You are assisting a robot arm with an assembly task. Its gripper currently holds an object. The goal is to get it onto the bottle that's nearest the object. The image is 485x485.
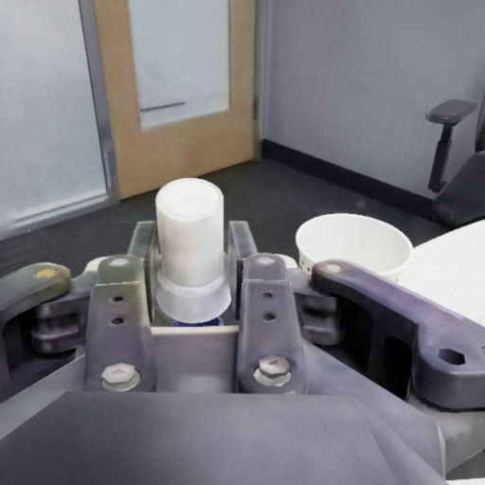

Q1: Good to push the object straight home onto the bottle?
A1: No. Swing the object's tail end 14° away from the camera, pivoting on its leading end. Shift the object 14 mm away from the camera. Then push it straight on.

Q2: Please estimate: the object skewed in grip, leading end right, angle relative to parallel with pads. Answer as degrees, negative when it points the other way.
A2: 1
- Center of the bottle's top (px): (196, 324)
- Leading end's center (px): (194, 293)
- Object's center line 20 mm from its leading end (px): (192, 256)
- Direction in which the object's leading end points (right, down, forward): [-0.04, 0.72, 0.69]

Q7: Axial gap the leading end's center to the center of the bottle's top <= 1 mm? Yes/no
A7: No
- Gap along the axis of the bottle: 27 mm
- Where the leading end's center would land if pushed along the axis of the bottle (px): (197, 346)
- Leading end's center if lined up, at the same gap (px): (194, 273)
